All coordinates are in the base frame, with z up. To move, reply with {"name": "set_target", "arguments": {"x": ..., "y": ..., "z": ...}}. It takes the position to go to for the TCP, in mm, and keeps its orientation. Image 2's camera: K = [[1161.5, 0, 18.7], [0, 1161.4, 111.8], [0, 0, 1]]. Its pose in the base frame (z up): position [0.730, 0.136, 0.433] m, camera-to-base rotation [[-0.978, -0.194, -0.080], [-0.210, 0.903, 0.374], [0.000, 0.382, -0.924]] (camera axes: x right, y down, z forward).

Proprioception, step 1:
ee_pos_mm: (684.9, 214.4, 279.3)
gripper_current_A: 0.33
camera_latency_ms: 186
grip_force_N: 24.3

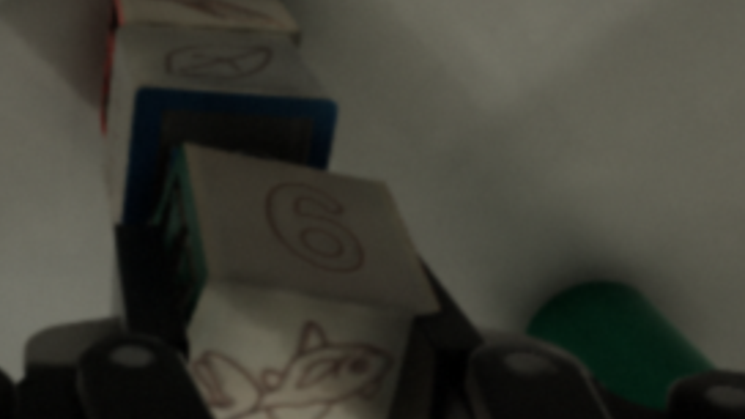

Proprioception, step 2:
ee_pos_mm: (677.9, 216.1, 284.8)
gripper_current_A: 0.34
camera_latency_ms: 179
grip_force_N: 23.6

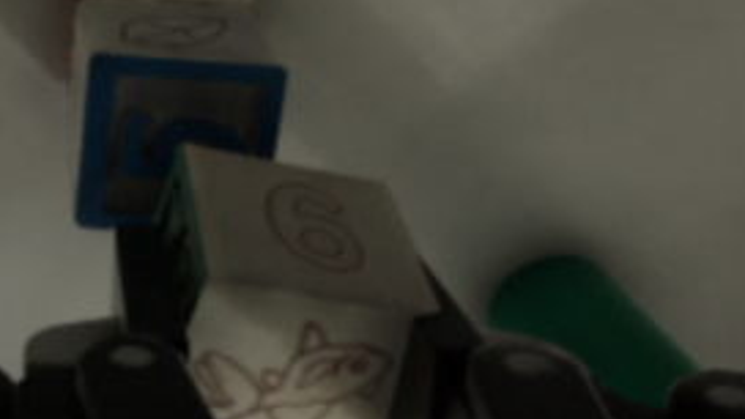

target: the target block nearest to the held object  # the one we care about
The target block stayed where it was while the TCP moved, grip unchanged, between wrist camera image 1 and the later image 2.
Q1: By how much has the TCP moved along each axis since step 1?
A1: (-7.0, 1.7, 5.5)
